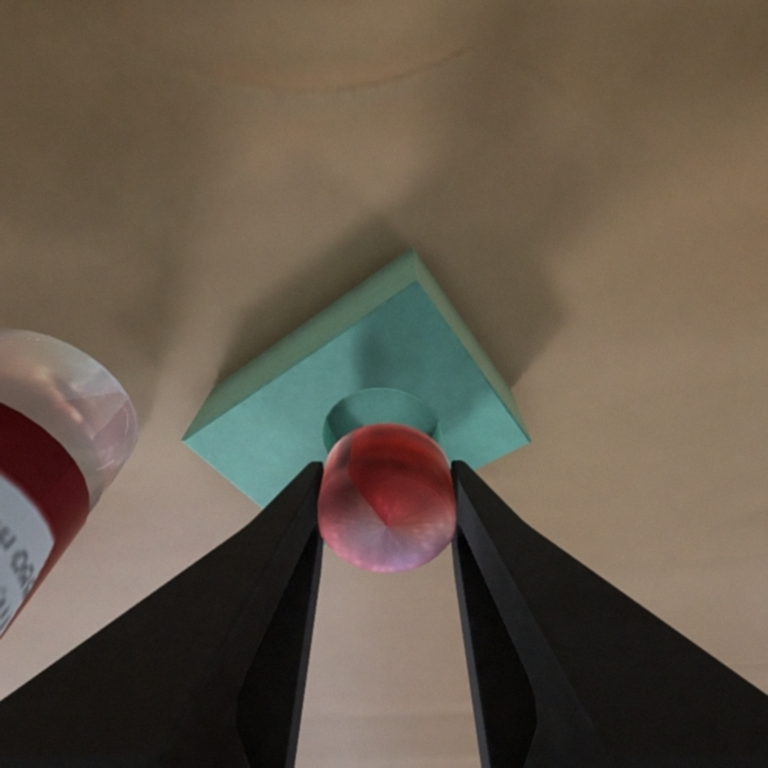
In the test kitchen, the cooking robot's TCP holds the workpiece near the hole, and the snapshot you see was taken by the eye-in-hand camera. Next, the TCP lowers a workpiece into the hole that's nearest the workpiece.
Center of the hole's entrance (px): (382, 438)
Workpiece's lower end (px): (387, 477)
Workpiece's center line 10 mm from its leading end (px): (387, 504)
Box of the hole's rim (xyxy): [322, 387, 441, 482]
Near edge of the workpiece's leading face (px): (388, 422)
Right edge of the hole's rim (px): (442, 439)
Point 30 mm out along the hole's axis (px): (379, 520)
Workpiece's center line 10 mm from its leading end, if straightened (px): (387, 506)
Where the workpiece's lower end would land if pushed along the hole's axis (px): (388, 438)

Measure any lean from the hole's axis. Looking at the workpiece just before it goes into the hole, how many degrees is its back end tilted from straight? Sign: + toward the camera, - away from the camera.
+4°
